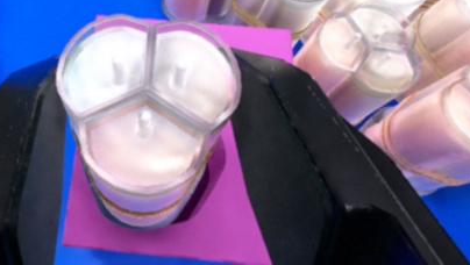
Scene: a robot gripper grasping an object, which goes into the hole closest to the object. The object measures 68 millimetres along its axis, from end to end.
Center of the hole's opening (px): (163, 155)
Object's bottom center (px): (142, 160)
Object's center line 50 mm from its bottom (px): (145, 111)
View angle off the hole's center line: 11 degrees
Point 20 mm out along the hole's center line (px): (166, 140)
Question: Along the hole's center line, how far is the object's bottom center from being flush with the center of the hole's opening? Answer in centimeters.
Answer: Hard to tell when looking along the axis: probably 0 to 0.4 cm. A side view would settle it.
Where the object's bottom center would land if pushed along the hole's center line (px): (142, 161)
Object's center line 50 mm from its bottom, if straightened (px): (143, 116)
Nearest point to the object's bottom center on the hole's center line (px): (163, 154)
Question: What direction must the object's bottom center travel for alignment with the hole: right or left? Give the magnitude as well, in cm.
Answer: Right, 0.7 cm
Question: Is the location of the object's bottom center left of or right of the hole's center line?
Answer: Left
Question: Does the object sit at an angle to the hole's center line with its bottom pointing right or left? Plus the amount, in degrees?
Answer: Left, 1 degree
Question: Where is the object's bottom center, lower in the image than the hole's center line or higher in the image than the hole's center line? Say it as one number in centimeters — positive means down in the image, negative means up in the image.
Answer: 0.2
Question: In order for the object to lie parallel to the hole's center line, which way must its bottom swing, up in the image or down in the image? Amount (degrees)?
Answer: Up, 1 degree
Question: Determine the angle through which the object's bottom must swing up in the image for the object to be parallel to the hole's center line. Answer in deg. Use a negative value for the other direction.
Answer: 1
